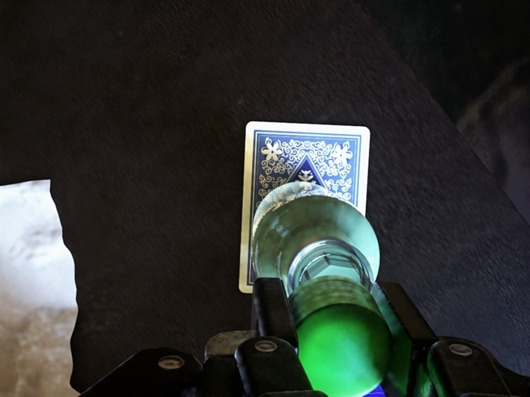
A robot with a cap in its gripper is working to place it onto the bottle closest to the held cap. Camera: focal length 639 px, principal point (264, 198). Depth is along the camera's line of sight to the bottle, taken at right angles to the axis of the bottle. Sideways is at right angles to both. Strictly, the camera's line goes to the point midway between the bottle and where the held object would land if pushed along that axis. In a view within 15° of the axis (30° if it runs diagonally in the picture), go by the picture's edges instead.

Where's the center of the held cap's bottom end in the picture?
(329, 321)
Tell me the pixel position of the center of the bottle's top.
(338, 296)
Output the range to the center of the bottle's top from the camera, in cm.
17.6 cm
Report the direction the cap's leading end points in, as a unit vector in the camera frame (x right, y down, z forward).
[-0.05, -0.25, 0.97]
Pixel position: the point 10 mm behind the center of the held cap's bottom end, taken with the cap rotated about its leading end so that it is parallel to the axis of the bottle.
(333, 332)
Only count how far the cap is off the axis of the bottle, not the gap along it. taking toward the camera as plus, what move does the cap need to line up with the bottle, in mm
+2.6 mm
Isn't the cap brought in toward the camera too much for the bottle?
No
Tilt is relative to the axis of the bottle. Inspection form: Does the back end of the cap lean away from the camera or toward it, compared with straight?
The back end leans 10.1° away from the camera.
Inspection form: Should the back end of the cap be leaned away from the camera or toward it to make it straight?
The back end should be leaned 10.1° toward the camera.
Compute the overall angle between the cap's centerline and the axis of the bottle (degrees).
10.4
